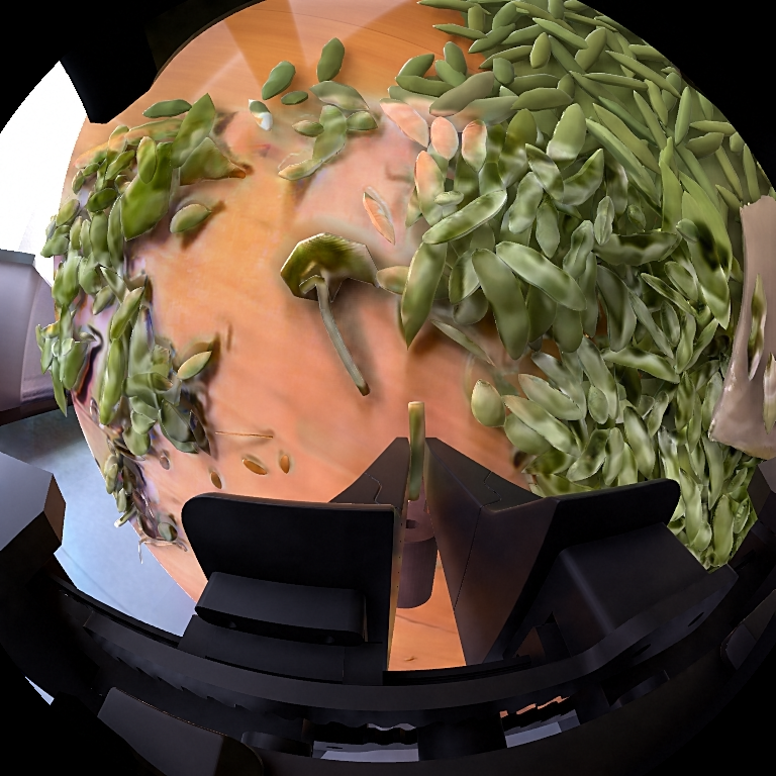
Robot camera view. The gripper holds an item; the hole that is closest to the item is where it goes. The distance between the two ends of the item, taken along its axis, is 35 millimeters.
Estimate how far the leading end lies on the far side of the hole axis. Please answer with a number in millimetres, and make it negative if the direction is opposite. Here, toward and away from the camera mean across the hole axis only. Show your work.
Leading end at (412, 497), hole at (409, 524)
Gap along the axis ≈ 8.4 mm
Pushed straight in, it lands at (410, 517)
Its miss has a component of 6.5 px to the far side
Scale that way ≈ 1.44 px/mm
Offset = 6.5 / 1.44 = 4.5 mm
Answer: 4.5
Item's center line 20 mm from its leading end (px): (415, 445)
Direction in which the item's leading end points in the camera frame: [-0.02, 0.99, 0.16]
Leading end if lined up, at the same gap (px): (410, 503)
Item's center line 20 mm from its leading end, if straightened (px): (415, 445)
